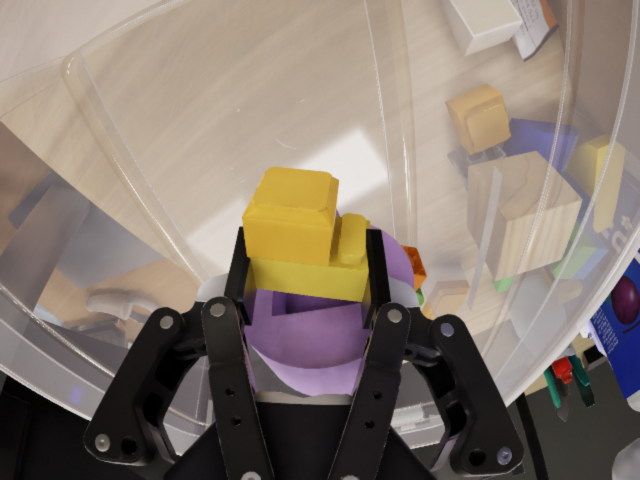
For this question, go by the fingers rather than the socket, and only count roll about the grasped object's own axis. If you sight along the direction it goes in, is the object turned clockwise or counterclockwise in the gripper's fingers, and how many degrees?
Clockwise, 6 degrees
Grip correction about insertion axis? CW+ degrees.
-6°
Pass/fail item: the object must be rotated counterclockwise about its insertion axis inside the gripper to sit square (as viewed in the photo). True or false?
True
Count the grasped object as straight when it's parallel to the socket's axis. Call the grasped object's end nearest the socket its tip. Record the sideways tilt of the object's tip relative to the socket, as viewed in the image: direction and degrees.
Left, 15°
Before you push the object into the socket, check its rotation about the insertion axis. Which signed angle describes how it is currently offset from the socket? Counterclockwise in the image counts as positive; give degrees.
-10°
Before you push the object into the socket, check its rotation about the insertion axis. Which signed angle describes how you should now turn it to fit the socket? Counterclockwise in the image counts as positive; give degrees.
+10°
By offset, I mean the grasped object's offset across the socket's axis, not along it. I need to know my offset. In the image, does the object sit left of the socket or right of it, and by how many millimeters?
Left of it, 2 mm
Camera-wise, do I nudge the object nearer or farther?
farther
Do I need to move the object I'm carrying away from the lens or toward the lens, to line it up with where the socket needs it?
I need to move it away from the lens.
